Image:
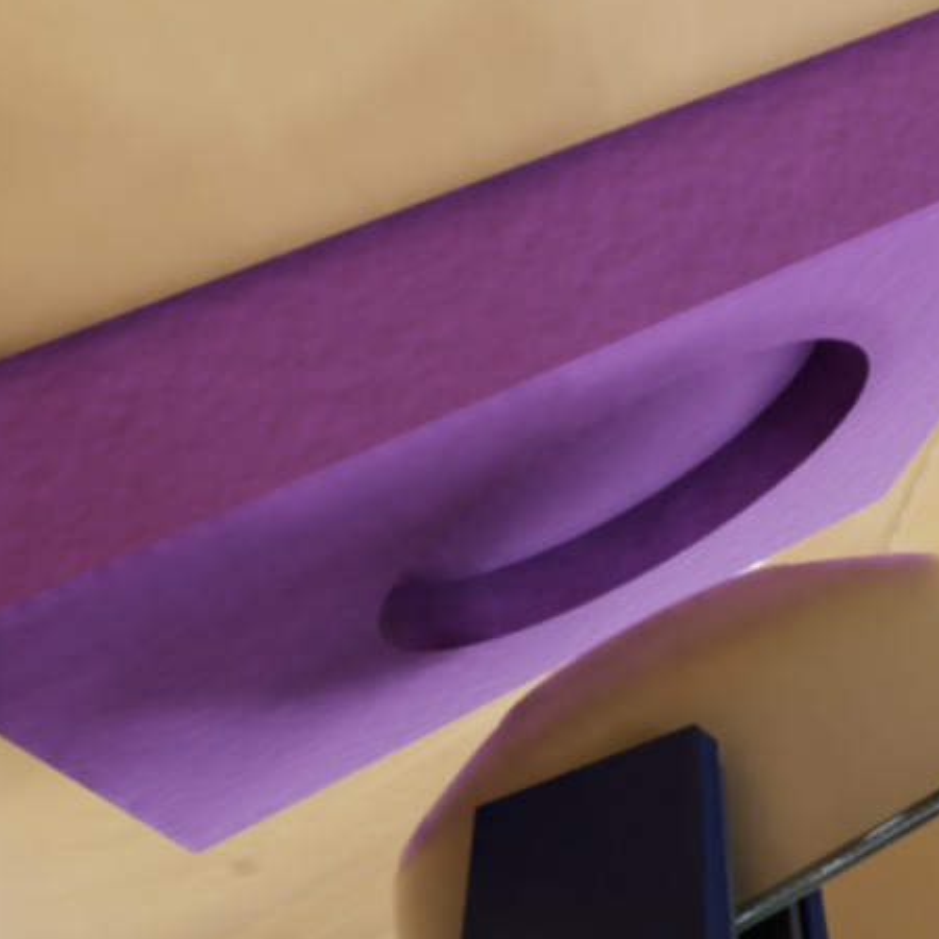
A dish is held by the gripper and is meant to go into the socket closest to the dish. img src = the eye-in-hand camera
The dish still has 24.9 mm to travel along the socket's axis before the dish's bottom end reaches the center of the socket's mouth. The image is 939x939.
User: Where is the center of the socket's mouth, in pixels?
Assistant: [635, 507]
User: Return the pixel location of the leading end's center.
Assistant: [652, 652]
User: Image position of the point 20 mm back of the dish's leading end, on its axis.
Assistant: [725, 790]
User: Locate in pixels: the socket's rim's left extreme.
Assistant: [393, 647]
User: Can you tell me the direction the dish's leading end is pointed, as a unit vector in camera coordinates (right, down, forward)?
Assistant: [-0.47, -0.82, 0.33]
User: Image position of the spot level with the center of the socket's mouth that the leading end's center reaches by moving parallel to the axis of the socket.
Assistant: [564, 498]
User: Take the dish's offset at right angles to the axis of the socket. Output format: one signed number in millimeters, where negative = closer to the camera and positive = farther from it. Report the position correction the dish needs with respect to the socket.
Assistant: 21.4
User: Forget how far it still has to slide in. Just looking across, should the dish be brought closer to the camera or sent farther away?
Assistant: farther away
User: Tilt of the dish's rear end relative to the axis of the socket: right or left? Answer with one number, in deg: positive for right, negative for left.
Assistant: -1
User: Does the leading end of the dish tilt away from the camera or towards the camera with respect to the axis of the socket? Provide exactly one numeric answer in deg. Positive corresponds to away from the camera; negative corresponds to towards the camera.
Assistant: 0
